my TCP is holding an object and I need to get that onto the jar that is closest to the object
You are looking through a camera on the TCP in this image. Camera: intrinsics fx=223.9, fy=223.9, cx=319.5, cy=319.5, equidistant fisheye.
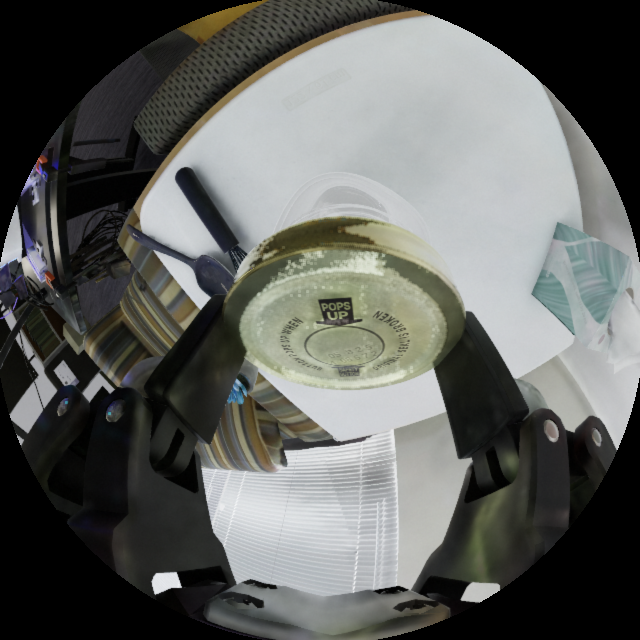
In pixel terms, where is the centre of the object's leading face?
(343,318)
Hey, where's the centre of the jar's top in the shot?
(348,297)
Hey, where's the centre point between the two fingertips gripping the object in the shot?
(343,314)
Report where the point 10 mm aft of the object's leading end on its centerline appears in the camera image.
(343,348)
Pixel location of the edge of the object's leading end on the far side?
(342,366)
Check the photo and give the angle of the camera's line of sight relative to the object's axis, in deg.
53°
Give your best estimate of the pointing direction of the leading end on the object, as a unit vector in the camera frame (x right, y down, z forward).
[0.08, -0.80, 0.60]
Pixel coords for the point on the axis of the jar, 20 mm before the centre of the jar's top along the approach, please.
(348,332)
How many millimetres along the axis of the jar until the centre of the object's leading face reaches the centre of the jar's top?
13 mm
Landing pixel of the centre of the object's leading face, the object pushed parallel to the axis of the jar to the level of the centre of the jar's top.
(344,297)
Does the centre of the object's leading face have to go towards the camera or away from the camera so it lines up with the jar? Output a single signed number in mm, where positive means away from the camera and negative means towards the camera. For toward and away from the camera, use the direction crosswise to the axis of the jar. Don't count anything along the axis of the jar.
0
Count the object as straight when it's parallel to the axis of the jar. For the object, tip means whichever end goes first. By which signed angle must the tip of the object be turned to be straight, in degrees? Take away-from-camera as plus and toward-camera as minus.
+19°
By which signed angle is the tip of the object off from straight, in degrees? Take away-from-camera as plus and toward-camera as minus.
-19°
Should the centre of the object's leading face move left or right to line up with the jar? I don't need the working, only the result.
Right
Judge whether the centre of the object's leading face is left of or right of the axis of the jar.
Left
